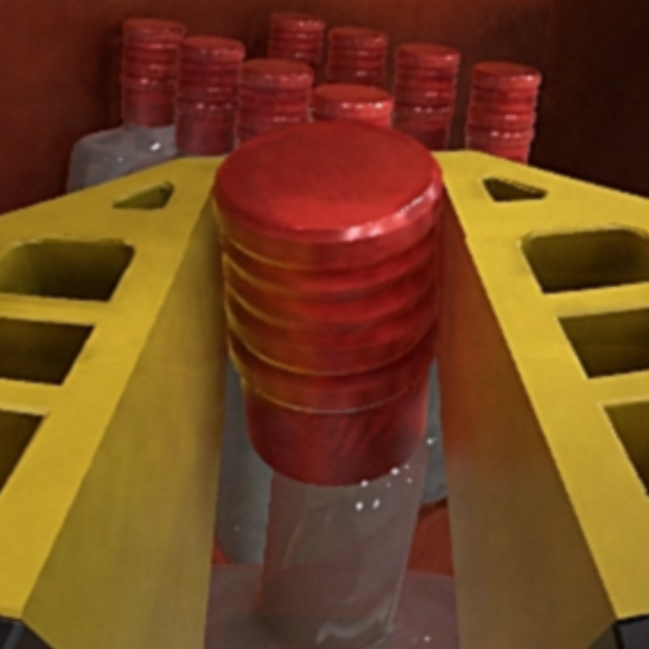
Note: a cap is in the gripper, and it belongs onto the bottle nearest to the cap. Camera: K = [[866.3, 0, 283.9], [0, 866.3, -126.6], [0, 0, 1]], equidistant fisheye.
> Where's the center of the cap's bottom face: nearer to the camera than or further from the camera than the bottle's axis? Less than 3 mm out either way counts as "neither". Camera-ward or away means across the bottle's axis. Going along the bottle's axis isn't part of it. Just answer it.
neither

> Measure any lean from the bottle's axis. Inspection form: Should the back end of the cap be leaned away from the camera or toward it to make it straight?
The back end should be leaned 12° away from the camera.

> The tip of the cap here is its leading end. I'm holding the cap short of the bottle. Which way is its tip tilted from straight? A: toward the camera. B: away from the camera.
B

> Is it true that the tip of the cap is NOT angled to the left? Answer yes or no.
yes

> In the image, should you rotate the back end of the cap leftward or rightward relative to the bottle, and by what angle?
Rightward, 6°

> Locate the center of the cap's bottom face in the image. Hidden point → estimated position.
(336, 424)

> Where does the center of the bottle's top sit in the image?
(352, 447)

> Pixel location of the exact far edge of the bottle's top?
(357, 405)

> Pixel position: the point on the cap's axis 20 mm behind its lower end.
(332, 299)

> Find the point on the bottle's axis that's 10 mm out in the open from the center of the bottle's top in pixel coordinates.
(361, 382)

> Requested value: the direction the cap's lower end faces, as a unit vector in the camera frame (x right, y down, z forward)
[0.05, 0.98, 0.19]

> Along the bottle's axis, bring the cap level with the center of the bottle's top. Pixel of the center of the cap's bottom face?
(333, 447)

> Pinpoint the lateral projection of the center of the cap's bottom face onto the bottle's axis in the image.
(356, 424)
